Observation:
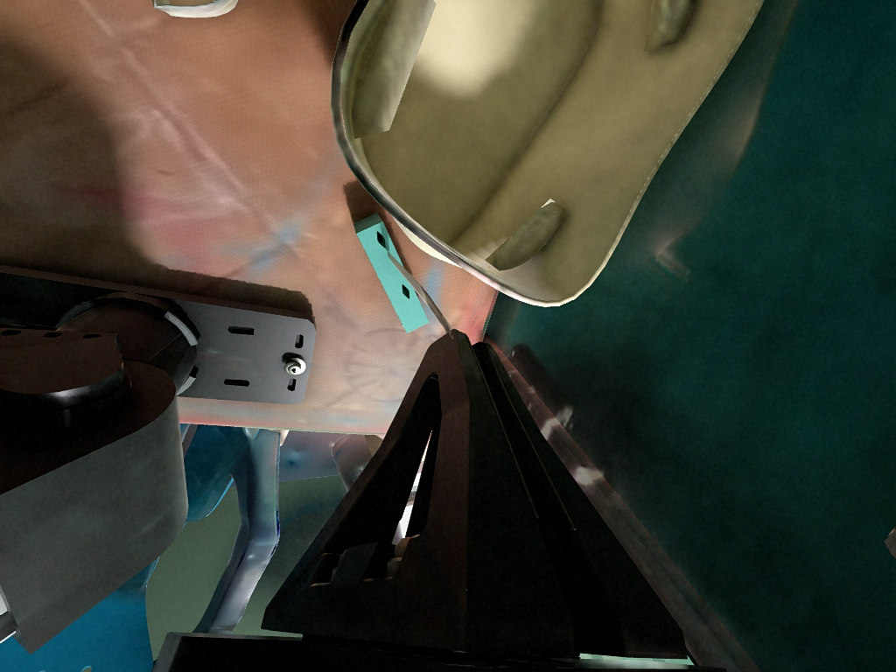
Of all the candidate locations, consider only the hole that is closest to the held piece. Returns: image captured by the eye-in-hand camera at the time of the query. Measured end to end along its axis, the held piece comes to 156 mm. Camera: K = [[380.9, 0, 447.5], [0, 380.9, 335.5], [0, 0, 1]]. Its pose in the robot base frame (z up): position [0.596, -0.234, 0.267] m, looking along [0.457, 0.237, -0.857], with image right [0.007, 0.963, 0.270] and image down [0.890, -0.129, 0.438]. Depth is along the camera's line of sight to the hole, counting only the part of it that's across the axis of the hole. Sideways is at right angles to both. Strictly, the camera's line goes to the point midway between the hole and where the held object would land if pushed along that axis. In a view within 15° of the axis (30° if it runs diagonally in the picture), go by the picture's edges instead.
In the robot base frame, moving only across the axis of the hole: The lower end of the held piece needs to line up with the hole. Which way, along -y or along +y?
-y
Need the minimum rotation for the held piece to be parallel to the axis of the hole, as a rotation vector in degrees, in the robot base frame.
[1, 4, 0]
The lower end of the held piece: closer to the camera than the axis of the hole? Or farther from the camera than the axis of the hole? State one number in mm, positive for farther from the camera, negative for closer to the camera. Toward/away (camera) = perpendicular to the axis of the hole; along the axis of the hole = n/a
9.7
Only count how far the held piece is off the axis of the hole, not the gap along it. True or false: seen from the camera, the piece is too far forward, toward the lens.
False
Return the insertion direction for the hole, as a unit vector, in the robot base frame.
[0.00, 0.00, -1.00]
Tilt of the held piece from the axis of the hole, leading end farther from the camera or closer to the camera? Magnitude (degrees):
3.5° farther
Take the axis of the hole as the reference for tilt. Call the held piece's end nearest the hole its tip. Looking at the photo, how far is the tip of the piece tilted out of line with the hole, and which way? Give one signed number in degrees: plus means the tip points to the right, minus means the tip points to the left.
-2.2°
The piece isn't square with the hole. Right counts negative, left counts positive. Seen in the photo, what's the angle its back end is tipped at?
-2.2°
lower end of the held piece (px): [389, 255]
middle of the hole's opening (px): [381, 240]
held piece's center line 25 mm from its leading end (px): [395, 264]
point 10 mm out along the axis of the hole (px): [383, 243]
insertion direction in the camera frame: [-0.27, -0.44, 0.86]
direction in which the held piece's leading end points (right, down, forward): [-0.28, -0.37, 0.89]
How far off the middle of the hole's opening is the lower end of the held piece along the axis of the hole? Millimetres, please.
Unclear when looking along the axis: about 0 to 23 mm. A look from the side would help.
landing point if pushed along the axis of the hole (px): [388, 254]
